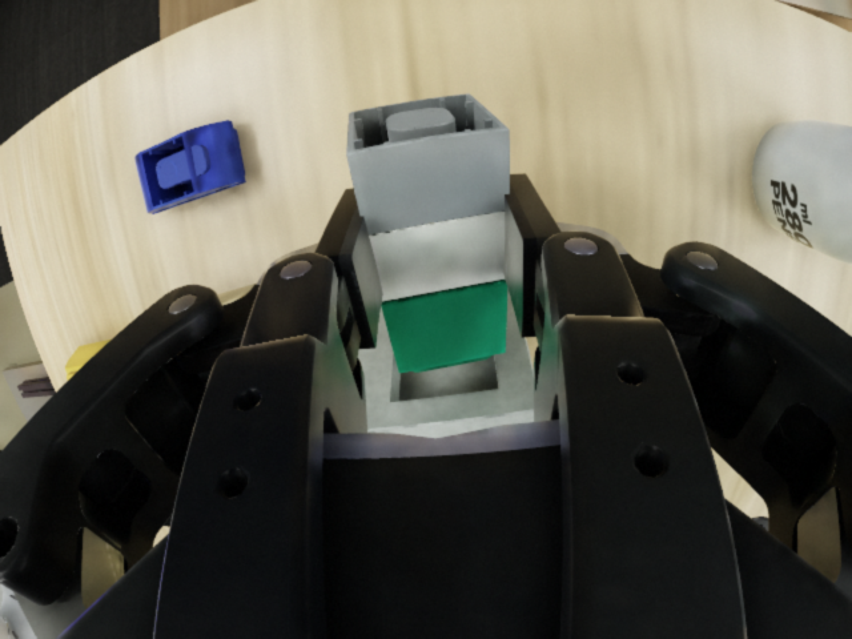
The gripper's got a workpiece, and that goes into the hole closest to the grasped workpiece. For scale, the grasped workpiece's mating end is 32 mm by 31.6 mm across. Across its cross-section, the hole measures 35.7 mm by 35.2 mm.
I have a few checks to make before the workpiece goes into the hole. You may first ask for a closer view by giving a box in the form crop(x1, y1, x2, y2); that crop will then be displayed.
crop(150, 50, 670, 570)
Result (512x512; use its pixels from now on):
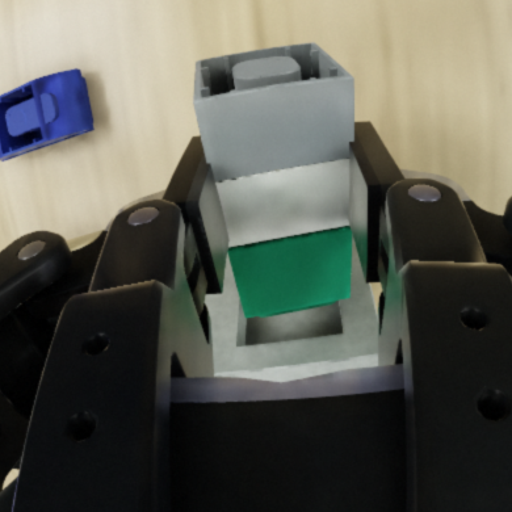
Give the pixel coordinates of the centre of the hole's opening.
(287, 299)
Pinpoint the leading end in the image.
(290, 281)
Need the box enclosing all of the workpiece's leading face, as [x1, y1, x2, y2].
[245, 246, 340, 320]
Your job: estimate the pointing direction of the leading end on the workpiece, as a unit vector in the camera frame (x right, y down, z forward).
[0.11, 0.71, 0.70]
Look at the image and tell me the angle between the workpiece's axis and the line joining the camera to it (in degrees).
43°
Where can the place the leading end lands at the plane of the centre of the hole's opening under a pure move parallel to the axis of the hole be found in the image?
(295, 302)
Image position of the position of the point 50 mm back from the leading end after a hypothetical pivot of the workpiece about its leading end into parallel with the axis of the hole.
(255, 145)
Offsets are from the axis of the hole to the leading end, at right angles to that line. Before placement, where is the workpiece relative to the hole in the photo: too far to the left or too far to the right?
It's too far to the right.
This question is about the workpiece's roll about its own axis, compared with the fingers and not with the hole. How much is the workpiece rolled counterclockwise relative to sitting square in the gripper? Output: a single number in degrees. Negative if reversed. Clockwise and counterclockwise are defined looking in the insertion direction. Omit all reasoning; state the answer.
+9
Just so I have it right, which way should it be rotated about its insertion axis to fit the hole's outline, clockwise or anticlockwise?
Clockwise
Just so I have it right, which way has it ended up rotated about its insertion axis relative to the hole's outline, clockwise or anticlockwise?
Anticlockwise
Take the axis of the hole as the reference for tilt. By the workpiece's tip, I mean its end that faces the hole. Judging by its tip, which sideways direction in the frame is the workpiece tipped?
Left
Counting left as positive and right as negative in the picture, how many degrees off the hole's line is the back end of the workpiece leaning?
-5°
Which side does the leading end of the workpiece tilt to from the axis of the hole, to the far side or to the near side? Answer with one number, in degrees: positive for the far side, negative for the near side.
+1
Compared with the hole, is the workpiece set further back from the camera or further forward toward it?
Further forward
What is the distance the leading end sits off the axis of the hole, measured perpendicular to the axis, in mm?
3.1 mm
